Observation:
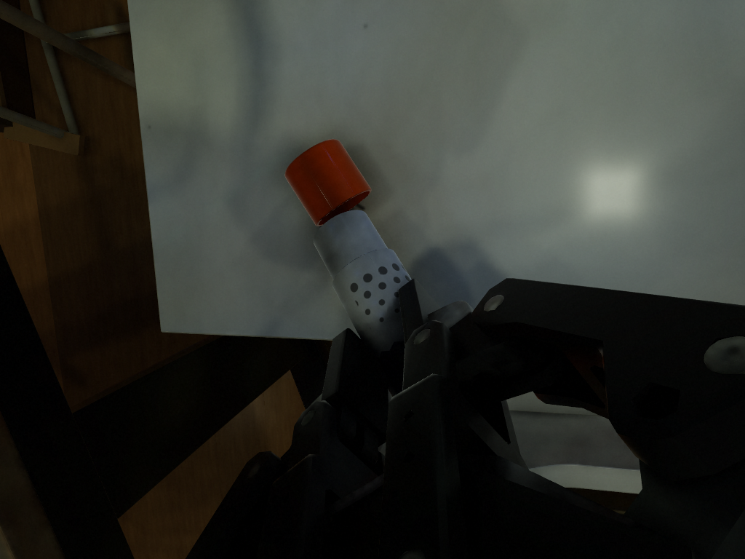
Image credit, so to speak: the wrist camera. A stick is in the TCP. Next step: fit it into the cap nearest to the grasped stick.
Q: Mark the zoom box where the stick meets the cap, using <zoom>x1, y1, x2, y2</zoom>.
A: <zoom>220, 110, 470, 360</zoom>
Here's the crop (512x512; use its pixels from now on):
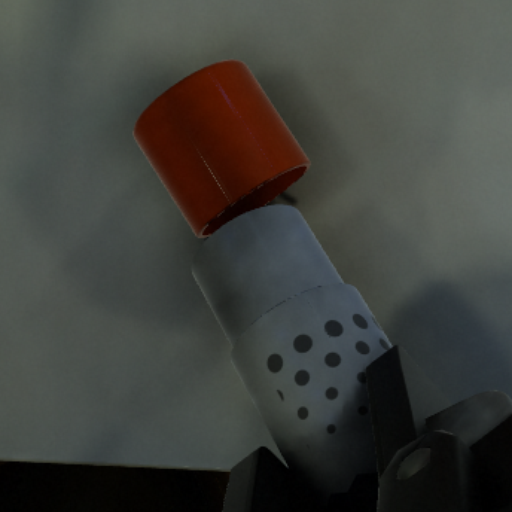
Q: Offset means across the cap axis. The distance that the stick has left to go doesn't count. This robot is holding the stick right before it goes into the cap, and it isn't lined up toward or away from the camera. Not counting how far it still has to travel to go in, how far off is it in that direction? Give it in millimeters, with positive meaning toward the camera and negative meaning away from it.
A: +9.5 mm
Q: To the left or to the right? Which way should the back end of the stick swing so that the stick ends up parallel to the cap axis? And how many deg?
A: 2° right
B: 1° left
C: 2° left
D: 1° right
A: A
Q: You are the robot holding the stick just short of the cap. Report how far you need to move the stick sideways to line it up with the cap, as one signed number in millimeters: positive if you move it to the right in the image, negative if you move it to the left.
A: +5.8 mm
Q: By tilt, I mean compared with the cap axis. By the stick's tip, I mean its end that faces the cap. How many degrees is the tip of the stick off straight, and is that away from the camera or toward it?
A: 21°, away from the camera
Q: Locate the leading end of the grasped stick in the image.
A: [247, 245]
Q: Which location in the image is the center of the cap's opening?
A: [254, 201]
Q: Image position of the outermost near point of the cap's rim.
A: [250, 192]
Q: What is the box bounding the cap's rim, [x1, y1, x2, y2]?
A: [202, 166, 306, 235]
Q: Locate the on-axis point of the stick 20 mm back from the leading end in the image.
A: [297, 330]
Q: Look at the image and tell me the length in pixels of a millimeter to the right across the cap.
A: 5.0
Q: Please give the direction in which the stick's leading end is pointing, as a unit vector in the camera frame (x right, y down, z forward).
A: [-0.47, -0.81, 0.34]
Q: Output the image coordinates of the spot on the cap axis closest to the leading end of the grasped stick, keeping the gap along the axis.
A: [275, 233]
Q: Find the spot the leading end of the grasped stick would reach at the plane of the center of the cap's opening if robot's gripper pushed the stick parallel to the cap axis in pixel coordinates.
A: [225, 211]
